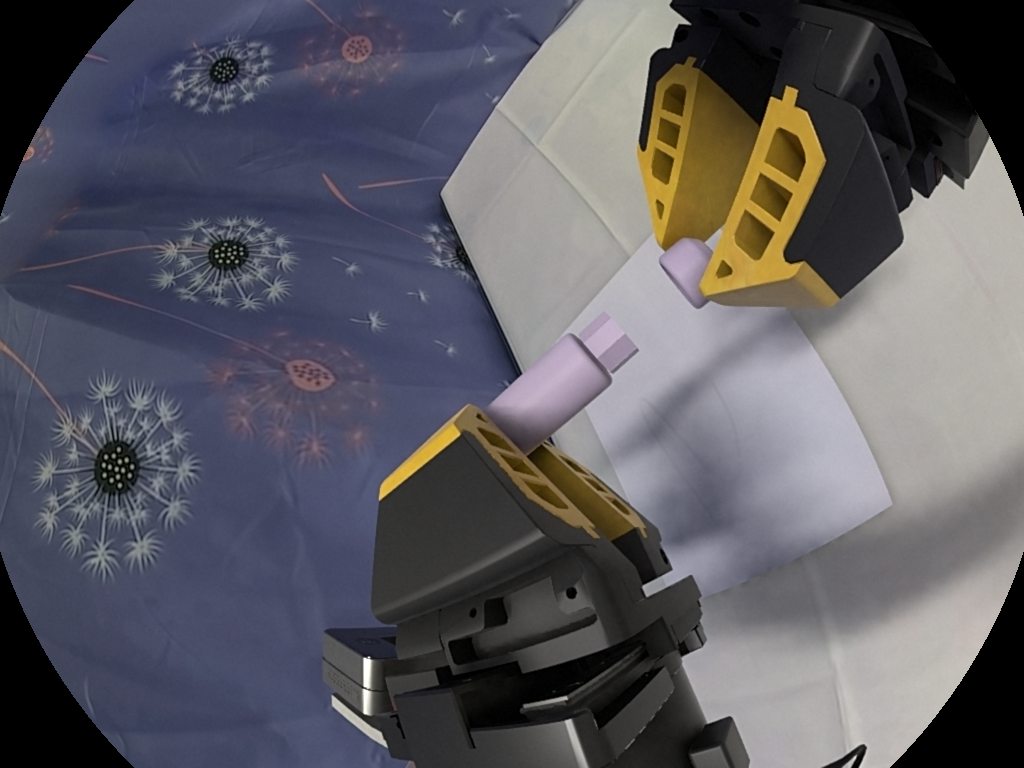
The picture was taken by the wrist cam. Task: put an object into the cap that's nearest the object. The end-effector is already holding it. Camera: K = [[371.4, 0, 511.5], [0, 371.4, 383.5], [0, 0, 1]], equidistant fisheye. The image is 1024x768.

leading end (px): (622, 330)
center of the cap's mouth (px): (677, 285)
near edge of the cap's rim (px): (678, 283)
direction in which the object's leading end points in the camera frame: [0.70, -0.65, -0.29]
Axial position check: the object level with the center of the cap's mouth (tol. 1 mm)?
no
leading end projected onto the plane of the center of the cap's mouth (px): (679, 284)
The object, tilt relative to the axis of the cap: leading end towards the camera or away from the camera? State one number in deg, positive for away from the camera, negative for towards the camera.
+9
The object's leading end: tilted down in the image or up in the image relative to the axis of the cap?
up
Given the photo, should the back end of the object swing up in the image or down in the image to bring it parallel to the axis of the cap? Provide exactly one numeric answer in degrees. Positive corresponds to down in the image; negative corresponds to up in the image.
-4
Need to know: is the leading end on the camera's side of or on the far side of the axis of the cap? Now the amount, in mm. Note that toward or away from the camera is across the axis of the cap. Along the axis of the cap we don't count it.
Unclear from this view: somewhere between 14.0 mm to the camera's side and 8.0 mm to the far side. A closer look or another angle would help.
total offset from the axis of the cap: 9.0 mm
